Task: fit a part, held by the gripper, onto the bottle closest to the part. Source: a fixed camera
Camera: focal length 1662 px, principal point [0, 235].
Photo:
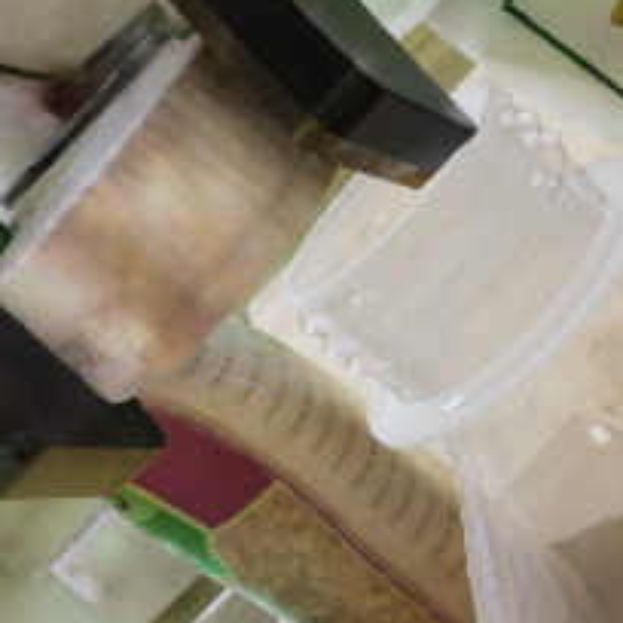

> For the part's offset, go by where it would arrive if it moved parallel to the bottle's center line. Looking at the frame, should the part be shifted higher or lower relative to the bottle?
Higher
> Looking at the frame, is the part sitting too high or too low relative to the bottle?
Too low
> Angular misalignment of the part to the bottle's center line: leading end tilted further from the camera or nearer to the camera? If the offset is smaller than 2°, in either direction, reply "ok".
ok
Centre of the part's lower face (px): [226, 265]
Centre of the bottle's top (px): [380, 192]
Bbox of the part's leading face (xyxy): [108, 128, 351, 404]
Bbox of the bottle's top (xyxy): [279, 80, 487, 305]
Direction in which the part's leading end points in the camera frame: [0.76, 0.64, 0.07]
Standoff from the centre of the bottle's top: 6.2 mm
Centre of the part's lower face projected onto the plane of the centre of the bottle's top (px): [281, 312]
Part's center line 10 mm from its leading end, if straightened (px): [137, 189]
